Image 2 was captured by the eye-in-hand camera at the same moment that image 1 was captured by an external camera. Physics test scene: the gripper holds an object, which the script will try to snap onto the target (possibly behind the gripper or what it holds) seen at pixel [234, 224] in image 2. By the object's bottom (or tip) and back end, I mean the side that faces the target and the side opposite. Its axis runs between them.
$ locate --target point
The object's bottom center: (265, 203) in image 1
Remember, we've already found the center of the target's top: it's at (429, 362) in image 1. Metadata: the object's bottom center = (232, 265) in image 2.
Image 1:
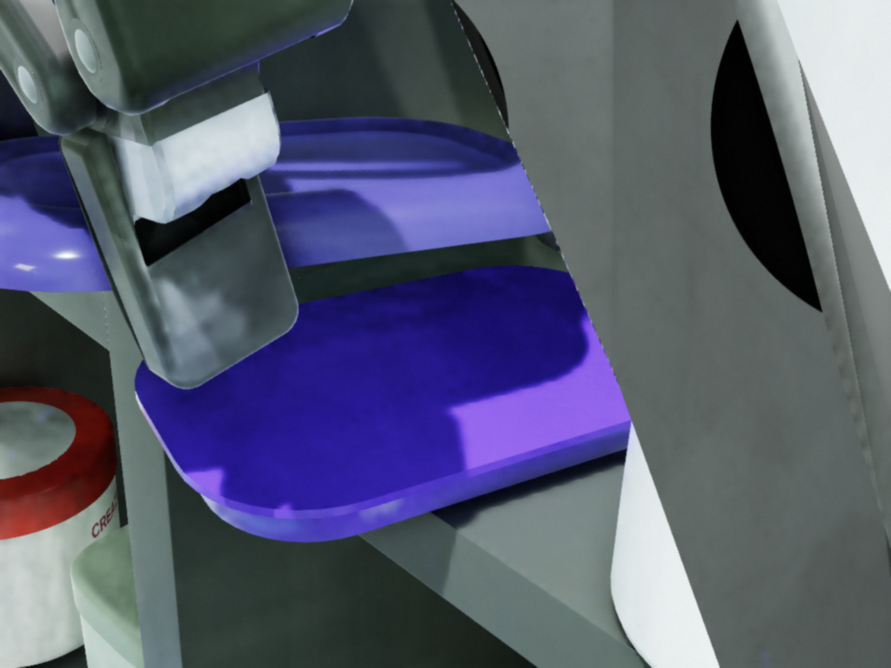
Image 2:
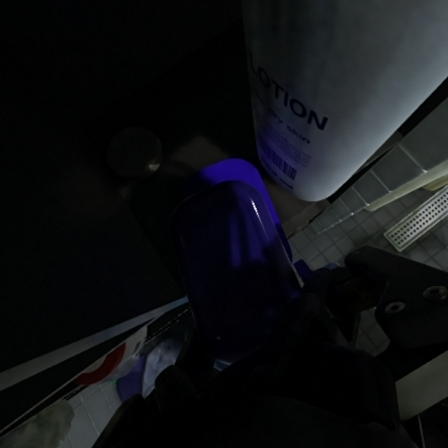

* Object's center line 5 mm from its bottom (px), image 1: (264, 175)
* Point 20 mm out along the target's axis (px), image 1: (434, 272)
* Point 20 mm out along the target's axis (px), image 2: (230, 220)
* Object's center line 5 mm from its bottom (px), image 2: (230, 265)
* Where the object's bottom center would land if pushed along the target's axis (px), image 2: (238, 265)
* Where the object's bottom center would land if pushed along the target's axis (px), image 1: (270, 377)
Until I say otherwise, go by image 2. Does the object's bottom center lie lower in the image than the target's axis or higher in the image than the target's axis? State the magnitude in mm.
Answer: 31.8 mm lower
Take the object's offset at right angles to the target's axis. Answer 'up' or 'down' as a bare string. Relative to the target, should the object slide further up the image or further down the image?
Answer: up
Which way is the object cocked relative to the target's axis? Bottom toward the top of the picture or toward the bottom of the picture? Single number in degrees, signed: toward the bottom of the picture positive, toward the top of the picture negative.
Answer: 1
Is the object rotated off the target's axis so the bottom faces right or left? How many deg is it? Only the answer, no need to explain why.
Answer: 6° right
